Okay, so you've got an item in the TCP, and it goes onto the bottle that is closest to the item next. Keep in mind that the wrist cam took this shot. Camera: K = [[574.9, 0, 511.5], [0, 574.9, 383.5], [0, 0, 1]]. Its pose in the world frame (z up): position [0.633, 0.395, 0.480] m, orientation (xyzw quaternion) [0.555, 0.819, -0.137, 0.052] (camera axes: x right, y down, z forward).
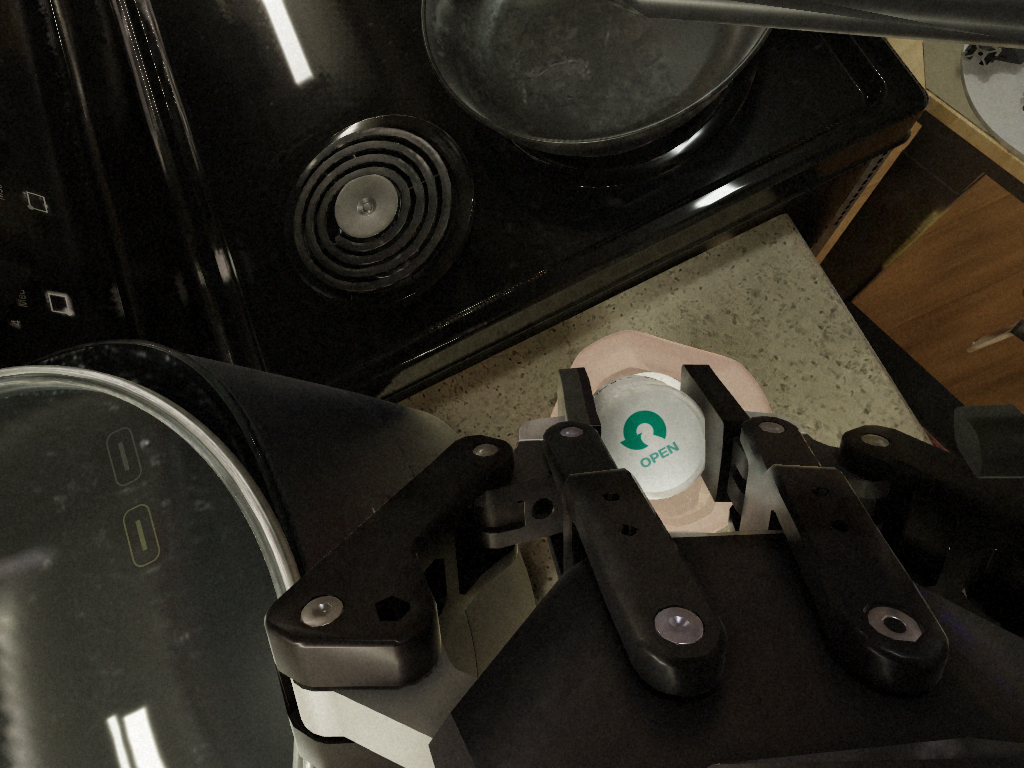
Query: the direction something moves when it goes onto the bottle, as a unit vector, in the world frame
[0.00, 0.00, -1.00]
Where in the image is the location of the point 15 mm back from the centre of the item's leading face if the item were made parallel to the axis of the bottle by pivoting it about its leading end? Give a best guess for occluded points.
x=632, y=424
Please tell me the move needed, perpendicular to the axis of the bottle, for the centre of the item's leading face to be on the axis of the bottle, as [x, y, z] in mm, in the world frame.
[-6.4, 1.5, 0.0]
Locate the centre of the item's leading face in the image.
x=634, y=429
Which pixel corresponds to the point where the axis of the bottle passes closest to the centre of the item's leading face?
x=647, y=410
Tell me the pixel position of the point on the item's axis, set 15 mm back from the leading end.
x=644, y=439
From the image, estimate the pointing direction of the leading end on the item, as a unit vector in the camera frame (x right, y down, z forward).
[0.03, -0.10, 0.99]
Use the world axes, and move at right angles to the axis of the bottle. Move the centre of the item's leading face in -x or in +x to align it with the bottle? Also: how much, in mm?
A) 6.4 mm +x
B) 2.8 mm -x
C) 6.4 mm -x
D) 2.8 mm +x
C
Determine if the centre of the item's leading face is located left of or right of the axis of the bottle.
left
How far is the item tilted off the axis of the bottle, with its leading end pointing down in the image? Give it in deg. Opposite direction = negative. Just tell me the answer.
-16
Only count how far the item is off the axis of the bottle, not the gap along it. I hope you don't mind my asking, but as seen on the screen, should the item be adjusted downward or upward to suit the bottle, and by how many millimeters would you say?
Upward, 5.3 mm
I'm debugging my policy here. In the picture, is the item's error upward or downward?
Downward
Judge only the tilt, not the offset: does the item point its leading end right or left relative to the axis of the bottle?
left
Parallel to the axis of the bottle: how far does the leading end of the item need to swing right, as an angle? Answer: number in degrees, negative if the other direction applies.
11
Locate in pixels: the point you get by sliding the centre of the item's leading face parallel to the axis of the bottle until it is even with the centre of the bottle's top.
x=635, y=432
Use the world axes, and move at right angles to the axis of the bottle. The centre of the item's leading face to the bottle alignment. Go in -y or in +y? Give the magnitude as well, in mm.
1.5 mm +y
